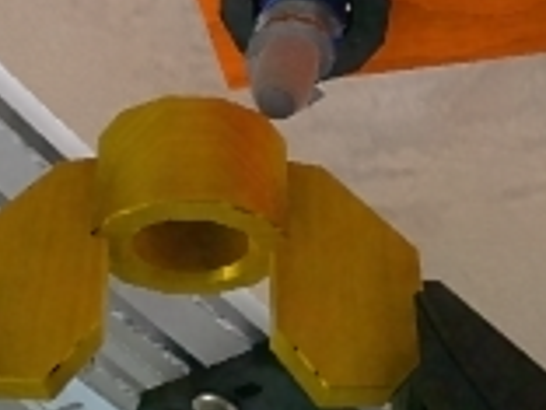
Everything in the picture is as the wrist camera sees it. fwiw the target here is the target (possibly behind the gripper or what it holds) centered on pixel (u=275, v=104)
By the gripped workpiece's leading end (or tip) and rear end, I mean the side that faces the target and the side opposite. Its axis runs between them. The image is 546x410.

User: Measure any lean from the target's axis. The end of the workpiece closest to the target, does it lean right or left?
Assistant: It leans left.
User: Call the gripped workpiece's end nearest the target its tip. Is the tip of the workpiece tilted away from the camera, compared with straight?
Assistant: No
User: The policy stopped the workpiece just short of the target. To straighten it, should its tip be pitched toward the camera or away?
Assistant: Its tip should be pitched away from the camera.
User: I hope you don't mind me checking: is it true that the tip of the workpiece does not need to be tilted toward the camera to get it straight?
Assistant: Yes
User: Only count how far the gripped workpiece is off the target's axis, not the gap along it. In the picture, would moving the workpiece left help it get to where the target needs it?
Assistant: No
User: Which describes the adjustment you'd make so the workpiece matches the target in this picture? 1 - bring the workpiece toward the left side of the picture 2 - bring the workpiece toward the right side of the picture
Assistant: 2
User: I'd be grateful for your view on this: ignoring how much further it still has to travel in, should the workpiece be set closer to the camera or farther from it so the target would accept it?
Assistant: closer
